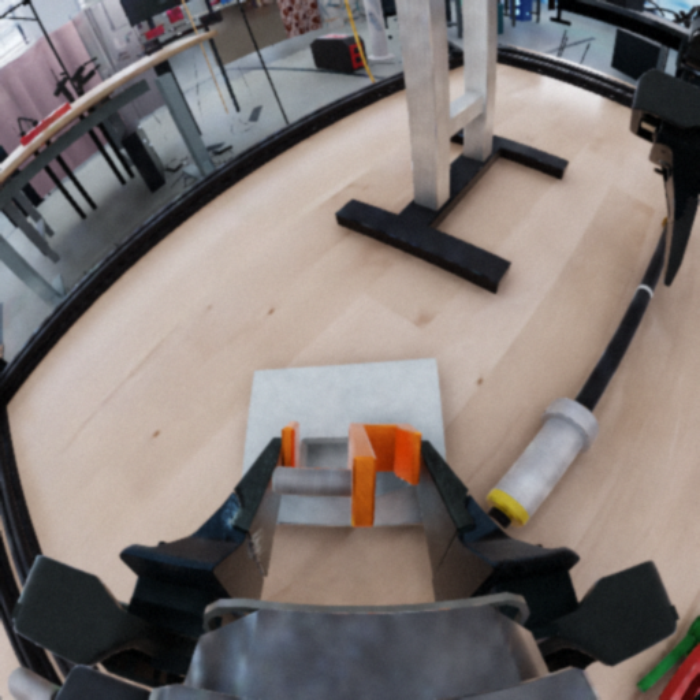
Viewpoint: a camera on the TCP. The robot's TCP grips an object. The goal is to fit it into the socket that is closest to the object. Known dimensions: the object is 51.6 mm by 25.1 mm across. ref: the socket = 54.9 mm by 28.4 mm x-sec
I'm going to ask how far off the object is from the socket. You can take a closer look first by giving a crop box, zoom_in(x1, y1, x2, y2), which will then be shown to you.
zoom_in(220, 290, 520, 590)
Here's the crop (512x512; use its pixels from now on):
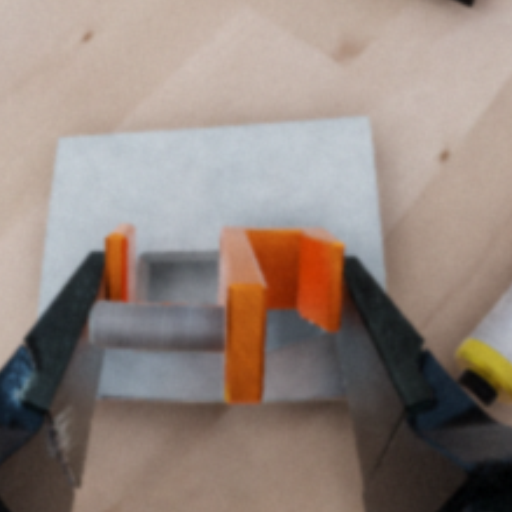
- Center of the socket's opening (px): (237, 300)
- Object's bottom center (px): (219, 275)
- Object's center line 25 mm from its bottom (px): (221, 301)
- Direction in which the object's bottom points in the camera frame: [-0.02, 0.06, 1.00]
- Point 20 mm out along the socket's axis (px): (224, 284)
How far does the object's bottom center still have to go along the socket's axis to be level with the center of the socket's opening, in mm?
Hard to tell when looking along the axis: roughly 8 to 25 mm. A side view would settle it.
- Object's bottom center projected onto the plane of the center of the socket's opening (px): (226, 284)
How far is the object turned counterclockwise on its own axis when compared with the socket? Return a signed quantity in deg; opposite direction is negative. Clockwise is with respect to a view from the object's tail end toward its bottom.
-3
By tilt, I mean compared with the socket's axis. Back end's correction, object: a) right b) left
b
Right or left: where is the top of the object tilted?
right
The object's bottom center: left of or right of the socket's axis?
Left
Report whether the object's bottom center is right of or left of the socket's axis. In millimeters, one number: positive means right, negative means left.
-2.8
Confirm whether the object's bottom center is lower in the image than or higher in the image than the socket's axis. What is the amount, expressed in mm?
Higher, 4.6 mm
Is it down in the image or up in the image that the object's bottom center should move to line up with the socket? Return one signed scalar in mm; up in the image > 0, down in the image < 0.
-4.6
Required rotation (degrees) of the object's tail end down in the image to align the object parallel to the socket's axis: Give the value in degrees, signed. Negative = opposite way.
-26
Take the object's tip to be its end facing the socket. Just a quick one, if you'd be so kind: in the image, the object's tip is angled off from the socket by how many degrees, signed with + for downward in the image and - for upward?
-26°
